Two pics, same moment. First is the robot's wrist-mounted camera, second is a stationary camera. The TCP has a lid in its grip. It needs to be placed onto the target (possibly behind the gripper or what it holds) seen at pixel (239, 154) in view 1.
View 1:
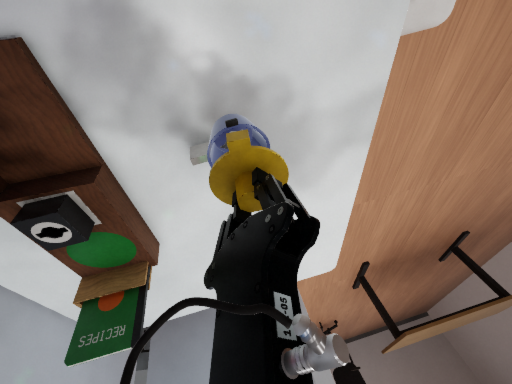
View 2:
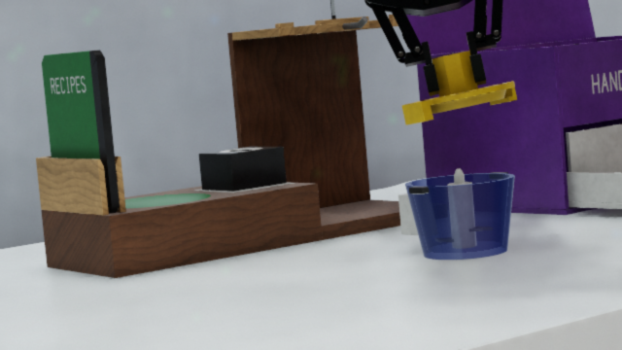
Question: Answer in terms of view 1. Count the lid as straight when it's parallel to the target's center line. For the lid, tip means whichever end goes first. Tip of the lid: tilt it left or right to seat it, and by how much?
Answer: Left by 7°
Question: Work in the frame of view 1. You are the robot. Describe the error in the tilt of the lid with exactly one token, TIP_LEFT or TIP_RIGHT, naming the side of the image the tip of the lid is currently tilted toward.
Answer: TIP_RIGHT
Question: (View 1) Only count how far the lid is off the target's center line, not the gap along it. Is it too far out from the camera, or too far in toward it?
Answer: Too far in toward the camera, 6 mm.
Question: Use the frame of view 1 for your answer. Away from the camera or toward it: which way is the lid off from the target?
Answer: toward
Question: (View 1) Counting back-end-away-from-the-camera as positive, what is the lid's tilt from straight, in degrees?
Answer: 3 degrees
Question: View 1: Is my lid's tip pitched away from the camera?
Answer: No.
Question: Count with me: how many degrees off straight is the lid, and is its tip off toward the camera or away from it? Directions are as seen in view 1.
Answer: 3 degrees, toward the camera.
